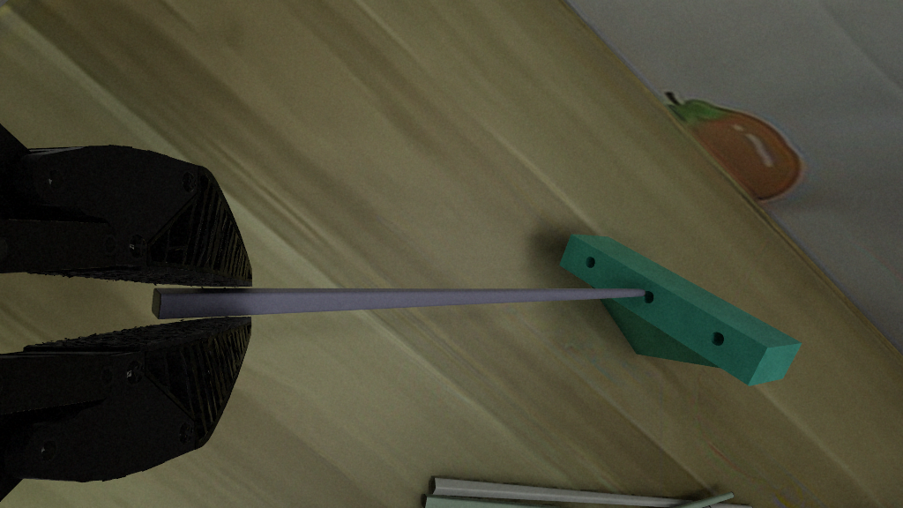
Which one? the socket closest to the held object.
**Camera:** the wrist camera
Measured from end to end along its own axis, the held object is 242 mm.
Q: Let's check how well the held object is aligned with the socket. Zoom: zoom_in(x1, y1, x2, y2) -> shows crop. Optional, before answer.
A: zoom_in(580, 240, 680, 340)
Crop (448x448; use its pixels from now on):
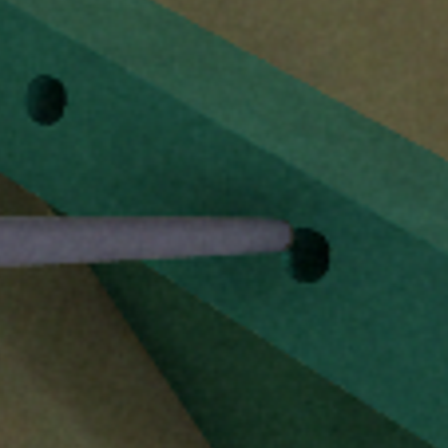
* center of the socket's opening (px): (305, 255)
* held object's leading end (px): (280, 235)
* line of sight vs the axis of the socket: 33 degrees
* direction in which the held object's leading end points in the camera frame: [0.76, 0.03, 0.64]
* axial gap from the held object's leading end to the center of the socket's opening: 2 mm
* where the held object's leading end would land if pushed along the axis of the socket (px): (291, 234)
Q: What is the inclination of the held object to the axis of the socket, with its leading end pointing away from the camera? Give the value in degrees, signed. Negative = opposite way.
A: 0
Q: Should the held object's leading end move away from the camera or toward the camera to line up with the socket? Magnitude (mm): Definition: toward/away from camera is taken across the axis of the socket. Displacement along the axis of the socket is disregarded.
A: toward, 2 mm
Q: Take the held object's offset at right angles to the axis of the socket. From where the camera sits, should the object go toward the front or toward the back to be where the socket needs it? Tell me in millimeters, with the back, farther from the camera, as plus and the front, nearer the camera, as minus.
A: -2 mm
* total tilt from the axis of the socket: 0 degrees
